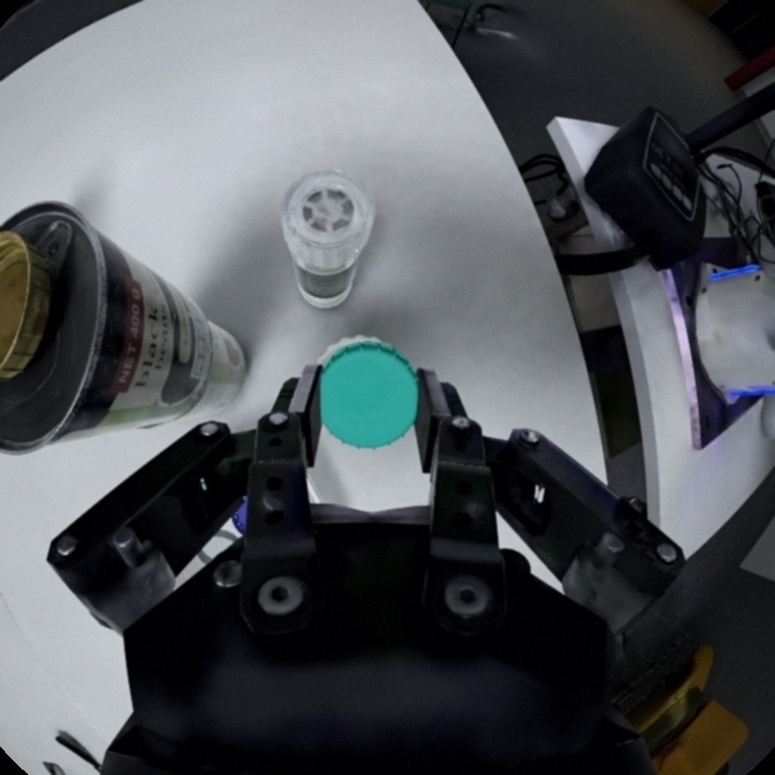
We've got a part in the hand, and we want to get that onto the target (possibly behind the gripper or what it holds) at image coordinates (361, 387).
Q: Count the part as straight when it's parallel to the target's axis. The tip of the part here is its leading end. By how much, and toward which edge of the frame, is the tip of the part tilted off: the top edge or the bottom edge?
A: 16° toward the top edge

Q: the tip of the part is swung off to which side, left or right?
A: right

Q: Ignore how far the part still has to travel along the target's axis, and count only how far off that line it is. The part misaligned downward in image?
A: Yes

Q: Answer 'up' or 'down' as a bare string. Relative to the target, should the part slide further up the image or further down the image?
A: up
